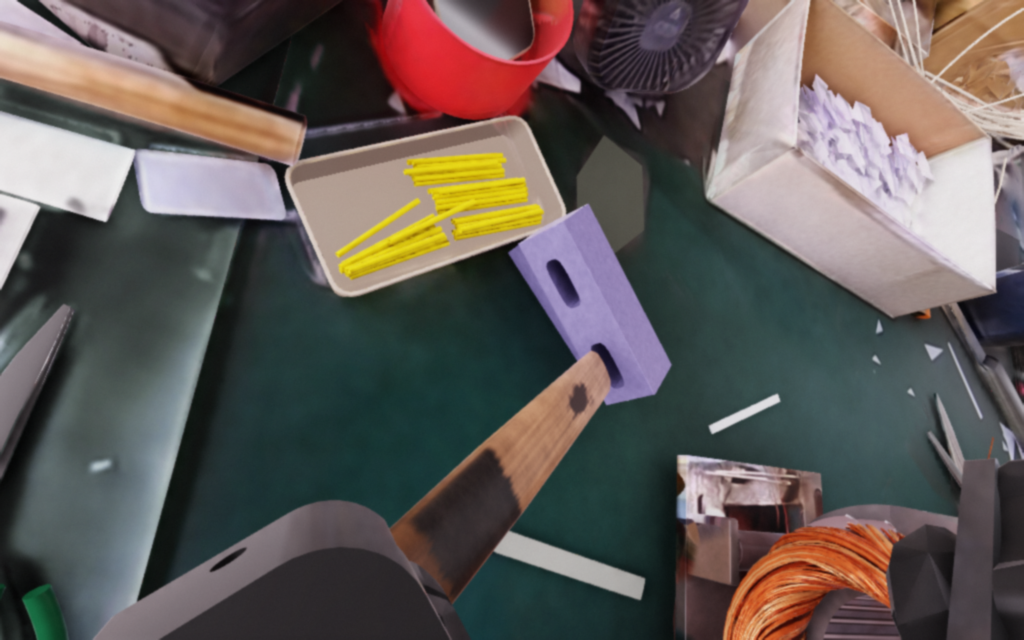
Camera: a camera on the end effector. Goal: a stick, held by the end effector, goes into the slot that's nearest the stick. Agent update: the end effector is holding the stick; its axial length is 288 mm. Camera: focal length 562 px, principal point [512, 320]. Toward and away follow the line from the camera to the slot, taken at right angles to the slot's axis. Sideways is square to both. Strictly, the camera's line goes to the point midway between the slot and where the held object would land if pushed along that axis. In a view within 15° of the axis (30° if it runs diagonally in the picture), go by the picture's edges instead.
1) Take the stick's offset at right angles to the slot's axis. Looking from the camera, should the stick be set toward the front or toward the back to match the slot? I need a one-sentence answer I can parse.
It should be set toward the back.
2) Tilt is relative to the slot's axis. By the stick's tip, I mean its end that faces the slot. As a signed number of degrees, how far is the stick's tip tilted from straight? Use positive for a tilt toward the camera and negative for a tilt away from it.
-9°
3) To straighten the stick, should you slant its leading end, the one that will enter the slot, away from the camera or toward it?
toward
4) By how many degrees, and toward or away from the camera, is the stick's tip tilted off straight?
9 degrees, away from the camera.
